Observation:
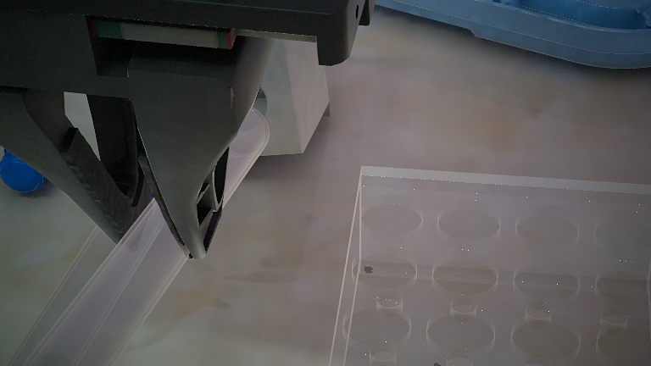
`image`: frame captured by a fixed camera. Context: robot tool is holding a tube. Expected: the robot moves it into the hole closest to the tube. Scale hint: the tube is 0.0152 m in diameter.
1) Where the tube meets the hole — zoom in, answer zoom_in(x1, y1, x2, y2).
zoom_in(170, 50, 310, 190)
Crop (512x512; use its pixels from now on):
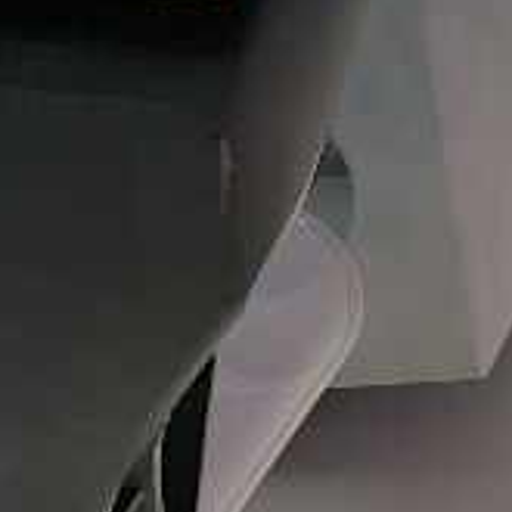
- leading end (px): [263, 296]
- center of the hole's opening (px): [244, 194]
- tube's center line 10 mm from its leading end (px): [229, 341]
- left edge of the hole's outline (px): [135, 186]
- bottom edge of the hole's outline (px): [247, 298]
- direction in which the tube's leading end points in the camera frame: [0.19, -0.36, 0.91]
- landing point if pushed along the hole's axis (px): [287, 256]
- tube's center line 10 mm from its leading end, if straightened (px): [231, 348]

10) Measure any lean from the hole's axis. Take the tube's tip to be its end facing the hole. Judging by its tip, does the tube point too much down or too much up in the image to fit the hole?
down

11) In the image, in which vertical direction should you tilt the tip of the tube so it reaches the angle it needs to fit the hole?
Up

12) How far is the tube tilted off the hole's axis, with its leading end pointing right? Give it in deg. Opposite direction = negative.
0

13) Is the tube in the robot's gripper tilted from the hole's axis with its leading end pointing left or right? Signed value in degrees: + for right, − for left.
0

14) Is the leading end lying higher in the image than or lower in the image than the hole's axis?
lower

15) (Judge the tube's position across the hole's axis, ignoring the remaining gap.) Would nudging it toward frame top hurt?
No
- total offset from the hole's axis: 6 mm
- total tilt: 3°
